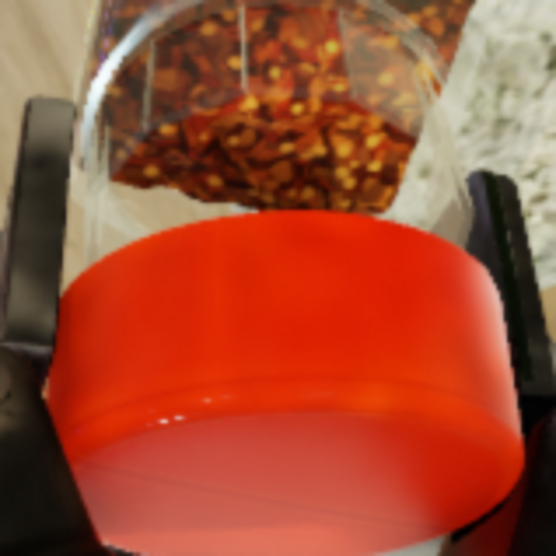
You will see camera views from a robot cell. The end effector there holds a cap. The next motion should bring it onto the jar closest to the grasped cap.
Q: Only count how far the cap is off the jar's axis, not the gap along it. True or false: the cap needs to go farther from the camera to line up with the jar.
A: False

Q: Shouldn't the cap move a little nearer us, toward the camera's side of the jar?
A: Yes

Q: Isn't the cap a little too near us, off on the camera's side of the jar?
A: No

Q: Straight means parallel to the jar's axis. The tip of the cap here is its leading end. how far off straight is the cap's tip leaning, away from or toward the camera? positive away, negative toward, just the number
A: -14°

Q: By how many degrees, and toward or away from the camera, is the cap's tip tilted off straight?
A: 14 degrees, toward the camera.

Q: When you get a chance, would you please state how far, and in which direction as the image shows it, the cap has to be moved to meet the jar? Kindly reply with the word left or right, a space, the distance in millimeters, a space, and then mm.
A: right 0.7 mm

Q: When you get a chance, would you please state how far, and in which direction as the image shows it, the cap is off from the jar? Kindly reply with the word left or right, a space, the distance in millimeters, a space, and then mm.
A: left 0.7 mm
